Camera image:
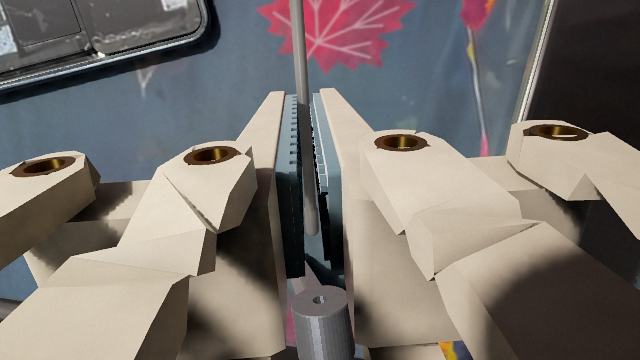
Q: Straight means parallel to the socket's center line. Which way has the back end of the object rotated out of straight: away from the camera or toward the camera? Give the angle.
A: Toward the camera, 15°
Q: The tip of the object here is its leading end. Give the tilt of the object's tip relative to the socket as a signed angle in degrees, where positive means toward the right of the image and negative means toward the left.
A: -3°
